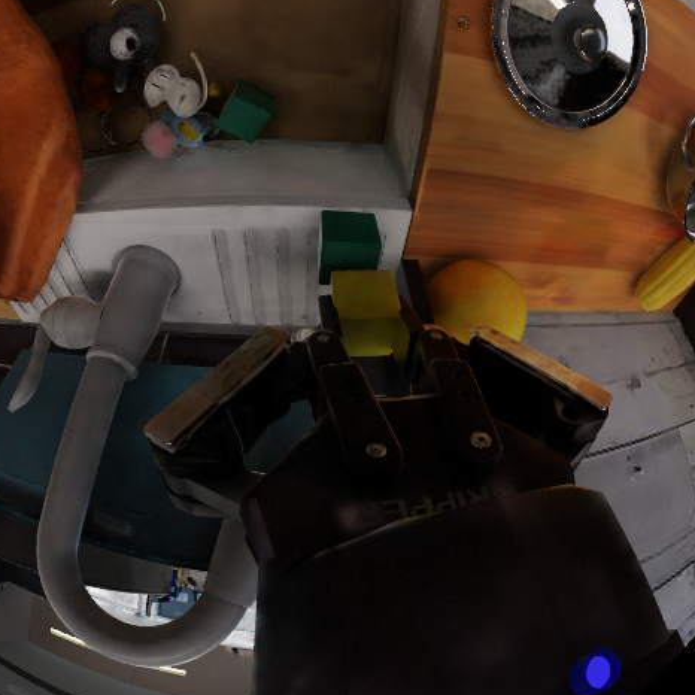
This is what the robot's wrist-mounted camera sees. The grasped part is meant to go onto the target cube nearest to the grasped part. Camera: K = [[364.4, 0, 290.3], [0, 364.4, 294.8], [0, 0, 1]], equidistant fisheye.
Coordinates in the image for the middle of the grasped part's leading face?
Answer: x=358, y=290
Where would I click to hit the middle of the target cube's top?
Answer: x=349, y=267
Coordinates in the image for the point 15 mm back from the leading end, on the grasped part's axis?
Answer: x=362, y=314
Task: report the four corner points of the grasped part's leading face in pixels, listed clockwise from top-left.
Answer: x=331, y=269, x=392, y=268, x=382, y=309, x=328, y=310
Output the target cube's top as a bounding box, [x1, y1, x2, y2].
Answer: [318, 243, 383, 288]
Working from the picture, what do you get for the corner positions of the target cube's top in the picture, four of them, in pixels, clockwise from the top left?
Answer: x=322, y=243, x=383, y=246, x=373, y=288, x=318, y=286
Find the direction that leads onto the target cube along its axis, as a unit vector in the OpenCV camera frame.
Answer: [0.04, -0.74, 0.67]
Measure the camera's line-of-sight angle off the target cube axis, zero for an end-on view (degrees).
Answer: 43.5°
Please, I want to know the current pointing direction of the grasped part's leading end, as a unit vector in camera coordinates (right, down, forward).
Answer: [0.01, -0.74, 0.67]
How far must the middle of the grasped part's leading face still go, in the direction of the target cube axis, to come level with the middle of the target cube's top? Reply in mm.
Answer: 11 mm
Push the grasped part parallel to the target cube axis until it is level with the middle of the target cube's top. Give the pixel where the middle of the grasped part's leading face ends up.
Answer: x=357, y=275
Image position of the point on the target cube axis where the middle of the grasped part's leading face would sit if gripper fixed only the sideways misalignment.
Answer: x=351, y=282
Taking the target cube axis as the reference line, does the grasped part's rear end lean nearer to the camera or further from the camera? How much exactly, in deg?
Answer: Further, 0.5°
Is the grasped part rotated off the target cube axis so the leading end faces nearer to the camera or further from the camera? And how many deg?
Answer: Nearer, 0.5°
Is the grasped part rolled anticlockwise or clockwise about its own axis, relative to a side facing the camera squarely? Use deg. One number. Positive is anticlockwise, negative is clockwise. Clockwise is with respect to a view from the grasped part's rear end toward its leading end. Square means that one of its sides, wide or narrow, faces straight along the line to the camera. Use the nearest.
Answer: -12.0
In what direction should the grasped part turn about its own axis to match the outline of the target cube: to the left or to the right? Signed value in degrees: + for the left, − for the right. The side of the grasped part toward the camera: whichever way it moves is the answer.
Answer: -2.9
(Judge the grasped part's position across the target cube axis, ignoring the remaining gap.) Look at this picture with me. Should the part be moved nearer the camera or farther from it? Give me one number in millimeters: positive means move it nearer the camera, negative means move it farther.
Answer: +6 mm
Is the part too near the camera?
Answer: No
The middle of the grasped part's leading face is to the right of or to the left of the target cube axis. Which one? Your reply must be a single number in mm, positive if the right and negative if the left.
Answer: 3
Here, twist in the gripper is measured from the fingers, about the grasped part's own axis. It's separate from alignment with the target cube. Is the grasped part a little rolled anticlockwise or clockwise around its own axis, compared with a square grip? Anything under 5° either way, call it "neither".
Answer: neither
